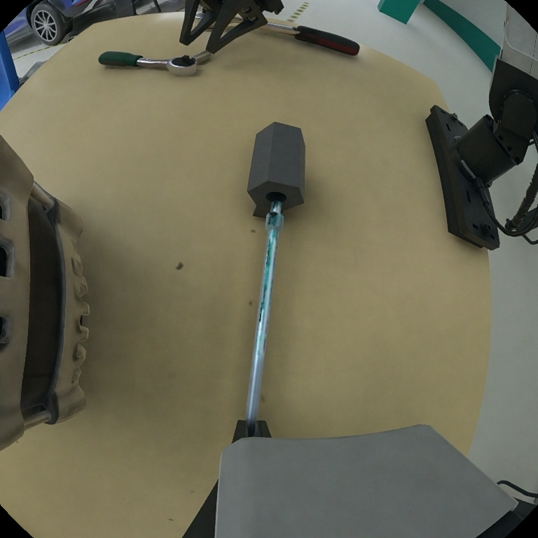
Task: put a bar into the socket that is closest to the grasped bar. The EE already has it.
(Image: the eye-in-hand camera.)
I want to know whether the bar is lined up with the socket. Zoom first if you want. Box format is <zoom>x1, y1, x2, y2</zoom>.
<zoom>220, 140, 320, 240</zoom>
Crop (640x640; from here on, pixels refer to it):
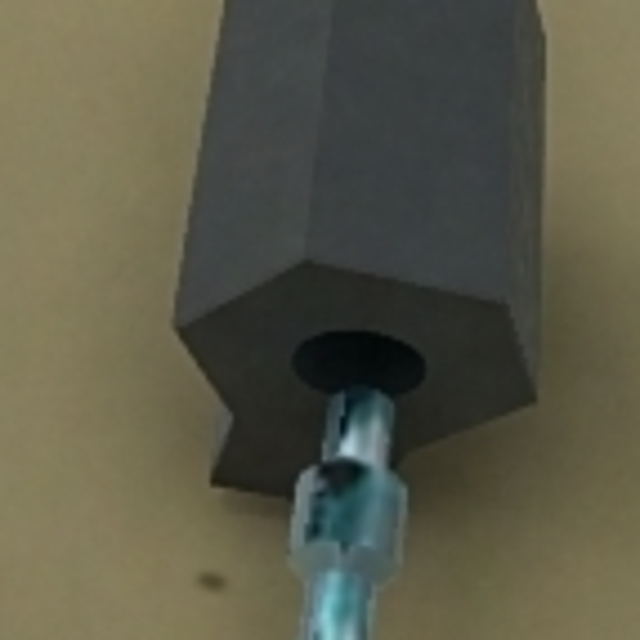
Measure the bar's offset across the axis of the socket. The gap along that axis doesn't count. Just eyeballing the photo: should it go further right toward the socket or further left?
It should go further left.
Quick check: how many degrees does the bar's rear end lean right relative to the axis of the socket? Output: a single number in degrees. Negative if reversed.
-1.6
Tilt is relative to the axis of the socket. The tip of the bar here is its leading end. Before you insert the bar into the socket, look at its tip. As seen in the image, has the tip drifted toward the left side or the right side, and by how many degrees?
The right side, 1.6 degrees
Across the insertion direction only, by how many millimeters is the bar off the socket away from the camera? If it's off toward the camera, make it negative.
+4.0 mm
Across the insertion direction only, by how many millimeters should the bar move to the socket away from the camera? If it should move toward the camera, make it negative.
-4.0 mm
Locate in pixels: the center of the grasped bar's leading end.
[363, 398]
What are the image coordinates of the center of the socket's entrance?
[358, 366]
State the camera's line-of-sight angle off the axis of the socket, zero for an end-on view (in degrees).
58.7
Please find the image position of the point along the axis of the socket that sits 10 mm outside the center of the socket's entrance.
[350, 458]
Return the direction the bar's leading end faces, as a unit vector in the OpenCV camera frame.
[0.11, -0.96, 0.26]
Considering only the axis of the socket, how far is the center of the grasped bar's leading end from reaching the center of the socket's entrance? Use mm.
1.2 mm
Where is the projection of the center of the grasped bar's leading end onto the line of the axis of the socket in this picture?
[357, 376]
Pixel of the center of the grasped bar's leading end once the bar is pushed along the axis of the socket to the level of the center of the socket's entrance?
[364, 388]
